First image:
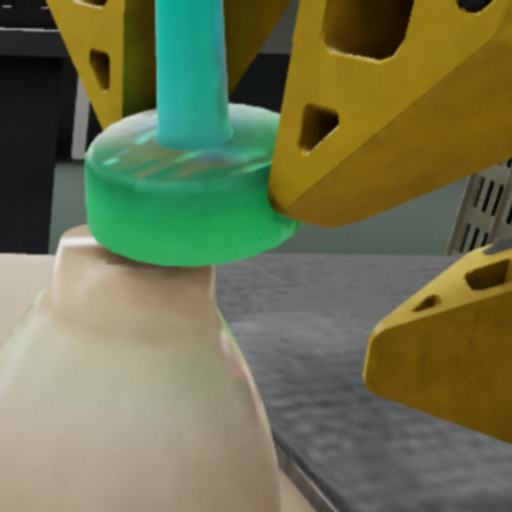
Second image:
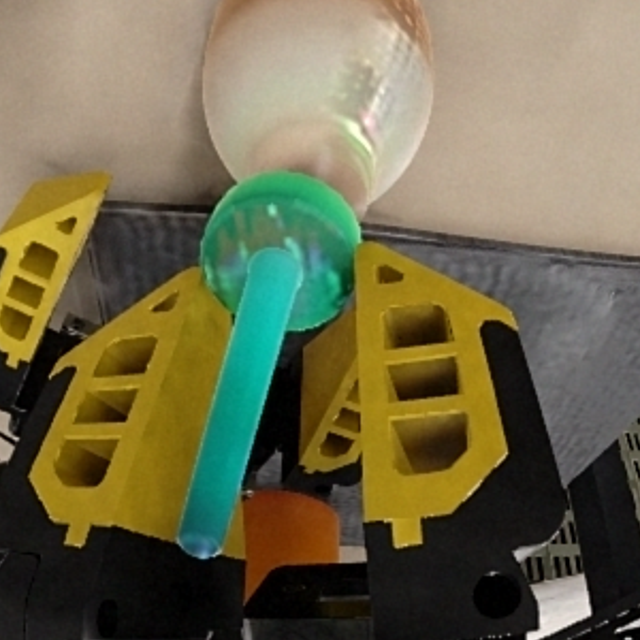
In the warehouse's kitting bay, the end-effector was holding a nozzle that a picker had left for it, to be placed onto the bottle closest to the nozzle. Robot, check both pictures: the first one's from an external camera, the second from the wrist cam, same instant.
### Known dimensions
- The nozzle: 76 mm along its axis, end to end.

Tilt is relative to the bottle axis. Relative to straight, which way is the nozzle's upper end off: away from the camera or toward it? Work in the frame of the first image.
Its upper end is off toward the camera.
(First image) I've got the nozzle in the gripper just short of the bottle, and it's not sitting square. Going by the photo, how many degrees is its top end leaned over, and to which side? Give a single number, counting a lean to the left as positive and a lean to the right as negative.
8°
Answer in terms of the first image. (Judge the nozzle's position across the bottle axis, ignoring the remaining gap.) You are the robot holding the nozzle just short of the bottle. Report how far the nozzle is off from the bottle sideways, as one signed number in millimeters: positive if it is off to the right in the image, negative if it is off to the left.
+7.9 mm
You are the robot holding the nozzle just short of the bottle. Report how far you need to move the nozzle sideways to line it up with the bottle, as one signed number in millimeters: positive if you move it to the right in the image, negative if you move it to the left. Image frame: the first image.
-7.9 mm
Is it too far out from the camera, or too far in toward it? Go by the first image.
Too far in toward the camera, 1.3 mm.
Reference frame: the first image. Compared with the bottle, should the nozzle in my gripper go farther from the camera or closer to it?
It should go farther from the camera.
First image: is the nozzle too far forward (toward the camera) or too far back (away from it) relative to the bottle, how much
too far forward, 1.3 mm
